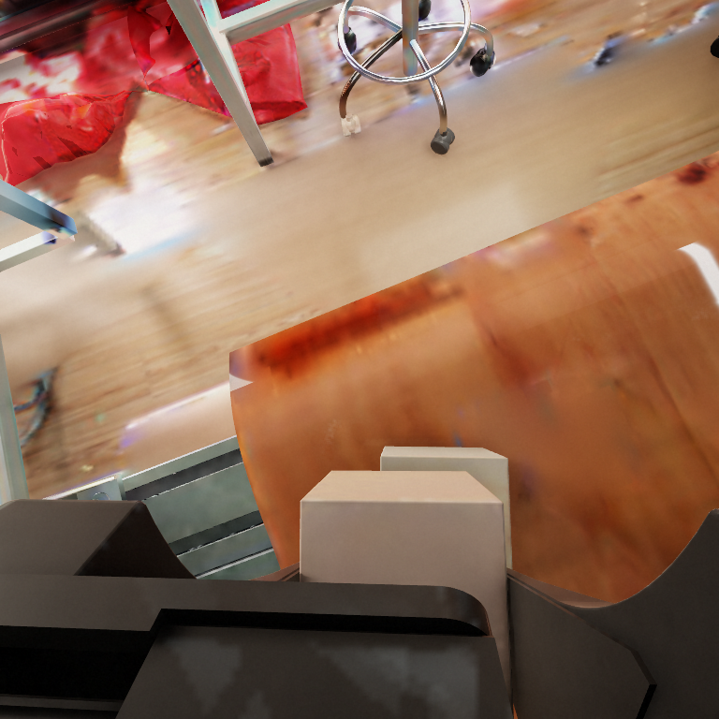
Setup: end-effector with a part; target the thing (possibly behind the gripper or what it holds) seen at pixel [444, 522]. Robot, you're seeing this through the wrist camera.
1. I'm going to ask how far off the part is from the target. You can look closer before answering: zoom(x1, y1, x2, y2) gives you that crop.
zoom(230, 300, 570, 640)
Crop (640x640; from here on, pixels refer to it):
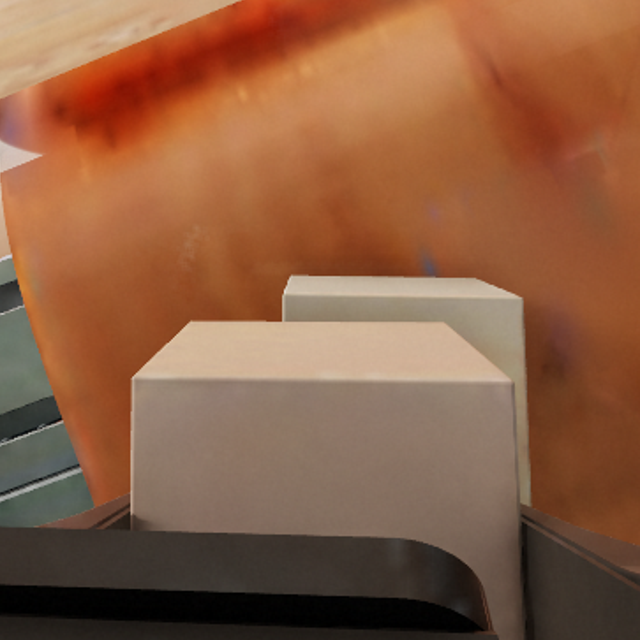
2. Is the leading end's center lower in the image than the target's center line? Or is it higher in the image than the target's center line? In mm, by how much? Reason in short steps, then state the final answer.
Leading end at (318, 454), target at (404, 418)
Gap along the axis ≈ 15.4 mm
Pushed straight on, it lands at (318, 435)
Its miss has a component of 18.9 px down in the image
Scale that way ≈ 4.26 px/mm
Offset = 18.9 / 4.26 = 4.4 mm
Answer: lower, 4.4 mm
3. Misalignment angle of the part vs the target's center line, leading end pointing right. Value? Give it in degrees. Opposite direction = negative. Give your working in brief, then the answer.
Leading end at (318, 454)
30 mm back along its center line: (320, 504)
If it were straight, that would be at (318, 503)
The difference has a component of 1.4 px right
At about 5.37 px/mm, that's 1.4 / 5.37 = 0.3 mm
Its rear end leans asin(0.3 / 30) = 1° that way, so its leading end points left
Answer: -1
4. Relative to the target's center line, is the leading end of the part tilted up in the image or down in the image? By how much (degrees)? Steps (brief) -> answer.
Leading end at (318, 454)
30 mm back along its center line: (320, 504)
If it were straight, that would be at (318, 503)
The difference has a component of 1.0 px down in the image
At about 5.63 px/mm, that's 1.0 / 5.63 = 0.2 mm
Its rear end leans asin(0.2 / 30) = 0° that way
Answer: 0 deg
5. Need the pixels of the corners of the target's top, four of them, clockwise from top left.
(281, 292), (525, 296), (535, 553), (281, 542)
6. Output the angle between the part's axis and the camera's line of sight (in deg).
17 deg
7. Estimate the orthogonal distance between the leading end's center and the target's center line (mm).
21.3 mm
